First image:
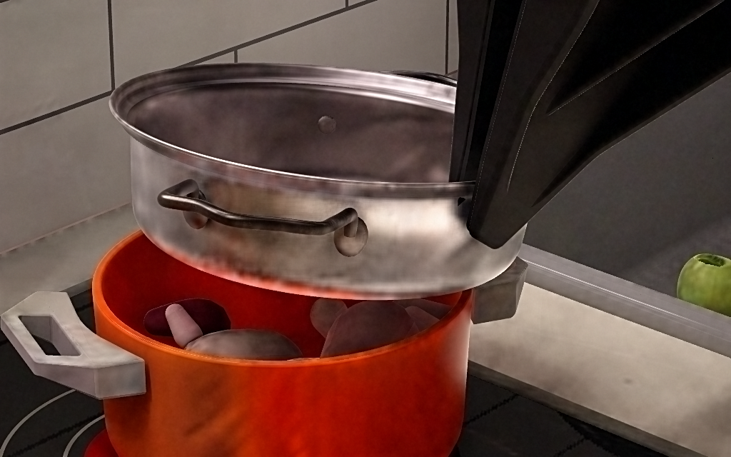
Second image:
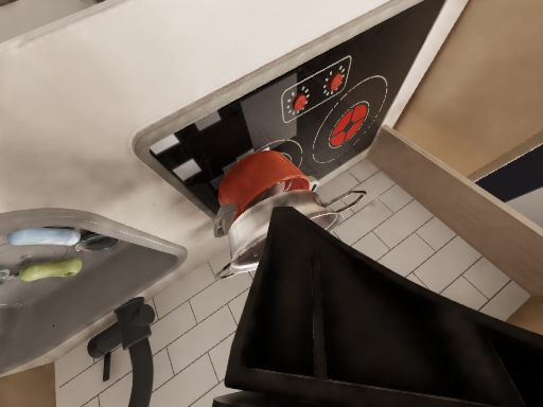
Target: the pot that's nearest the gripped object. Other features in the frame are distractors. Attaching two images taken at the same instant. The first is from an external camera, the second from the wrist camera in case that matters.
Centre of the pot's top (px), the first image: (283, 275)
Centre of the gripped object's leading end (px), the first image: (323, 244)
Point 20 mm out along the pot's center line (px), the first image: (281, 191)
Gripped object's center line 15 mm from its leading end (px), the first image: (330, 178)
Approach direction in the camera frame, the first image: [0.00, 0.91, 0.41]
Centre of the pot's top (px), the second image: (274, 209)
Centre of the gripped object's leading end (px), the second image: (273, 216)
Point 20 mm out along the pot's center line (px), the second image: (287, 226)
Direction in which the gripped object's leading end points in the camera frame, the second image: [-0.40, -0.81, 0.43]
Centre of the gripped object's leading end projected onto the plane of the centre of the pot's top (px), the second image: (269, 209)
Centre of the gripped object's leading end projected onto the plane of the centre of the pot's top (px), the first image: (323, 277)
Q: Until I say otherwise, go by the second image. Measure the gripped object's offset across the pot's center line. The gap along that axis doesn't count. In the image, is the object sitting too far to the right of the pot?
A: No
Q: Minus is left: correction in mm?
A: 4.2 mm
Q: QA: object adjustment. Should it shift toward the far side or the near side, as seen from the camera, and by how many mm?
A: Far side, 7.9 mm
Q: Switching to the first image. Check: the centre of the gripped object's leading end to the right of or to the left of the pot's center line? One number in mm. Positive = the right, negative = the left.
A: 8.9
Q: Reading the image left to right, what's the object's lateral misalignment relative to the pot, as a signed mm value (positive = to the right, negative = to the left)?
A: +8.9 mm
